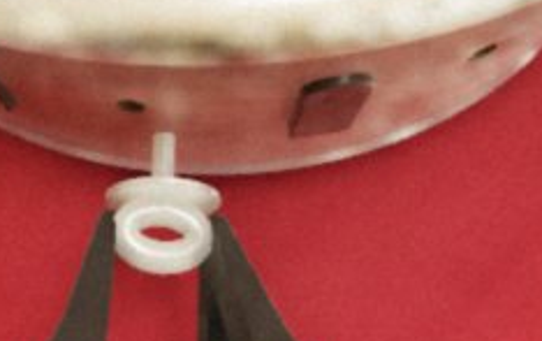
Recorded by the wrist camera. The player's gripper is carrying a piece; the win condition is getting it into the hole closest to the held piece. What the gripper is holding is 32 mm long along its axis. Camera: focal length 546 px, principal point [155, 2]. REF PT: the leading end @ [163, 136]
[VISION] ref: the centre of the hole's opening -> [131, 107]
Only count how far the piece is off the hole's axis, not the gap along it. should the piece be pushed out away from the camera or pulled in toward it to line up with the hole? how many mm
pulled in toward the camera, 9 mm
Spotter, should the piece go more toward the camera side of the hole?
Yes
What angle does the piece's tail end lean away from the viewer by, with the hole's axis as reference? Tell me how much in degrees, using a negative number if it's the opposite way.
-9
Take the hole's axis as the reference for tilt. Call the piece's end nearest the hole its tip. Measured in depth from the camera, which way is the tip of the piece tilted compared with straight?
Away from the camera
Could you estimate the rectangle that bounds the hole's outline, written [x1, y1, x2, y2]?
[118, 102, 144, 111]
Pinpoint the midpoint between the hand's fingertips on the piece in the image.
[159, 227]
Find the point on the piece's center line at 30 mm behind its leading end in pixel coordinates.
[161, 265]
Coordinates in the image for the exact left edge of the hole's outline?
[118, 105]
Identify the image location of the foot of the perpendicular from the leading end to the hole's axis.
[129, 121]
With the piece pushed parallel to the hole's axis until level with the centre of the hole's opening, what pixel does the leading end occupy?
[165, 122]
